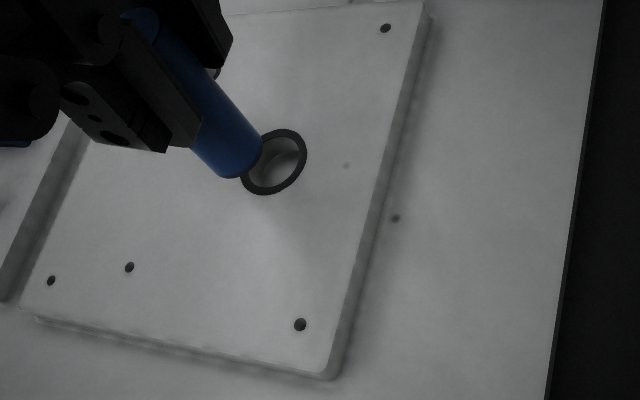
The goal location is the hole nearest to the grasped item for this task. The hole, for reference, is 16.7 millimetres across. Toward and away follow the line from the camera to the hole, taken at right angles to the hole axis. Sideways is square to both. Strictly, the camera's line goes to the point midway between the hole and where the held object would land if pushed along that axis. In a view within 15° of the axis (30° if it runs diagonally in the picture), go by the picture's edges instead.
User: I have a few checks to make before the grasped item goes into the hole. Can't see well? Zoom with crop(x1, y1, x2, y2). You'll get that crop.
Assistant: crop(180, 90, 350, 260)
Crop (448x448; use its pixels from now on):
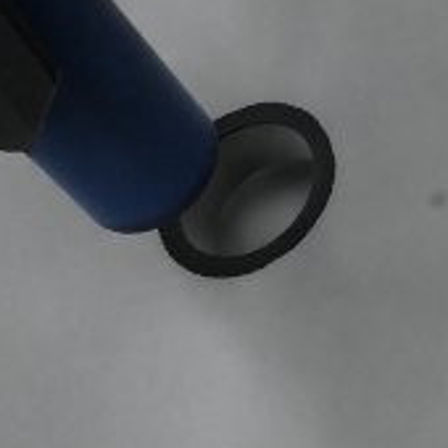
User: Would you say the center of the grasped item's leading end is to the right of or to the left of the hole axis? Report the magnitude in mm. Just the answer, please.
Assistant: Left, 5.5 mm
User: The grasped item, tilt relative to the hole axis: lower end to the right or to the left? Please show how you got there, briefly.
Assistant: Lower end at (150, 167)
10 mm back along its center line: (104, 116)
If it were straight, that would be at (98, 117)
The difference has a component of 4.4 px to the right
At about 10.17 px/mm, that's 4.4 / 10.17 = 0.4 mm
Its rear end leans asin(0.4 / 10) = 2° that way, so its lower end points to the left
Final answer: Left
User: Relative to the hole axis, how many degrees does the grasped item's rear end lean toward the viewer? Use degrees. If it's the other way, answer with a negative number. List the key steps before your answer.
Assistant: If it were straight, the grasped item would be seen about 45° from end-on
It's seen about 42° from end-on
Its rear end leans 45 - 42 = 3° toward the viewer, so its lower end points away from the viewer
Final answer: 3
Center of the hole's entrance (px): (244, 188)
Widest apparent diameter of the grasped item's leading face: 155 px
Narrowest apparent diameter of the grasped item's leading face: 116 px
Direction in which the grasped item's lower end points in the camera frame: [0.35, 0.44, 0.82]
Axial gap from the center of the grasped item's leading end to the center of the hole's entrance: 12.3 mm
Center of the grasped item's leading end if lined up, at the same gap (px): (188, 129)
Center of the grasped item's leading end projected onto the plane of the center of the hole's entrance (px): (208, 223)
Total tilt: 4°
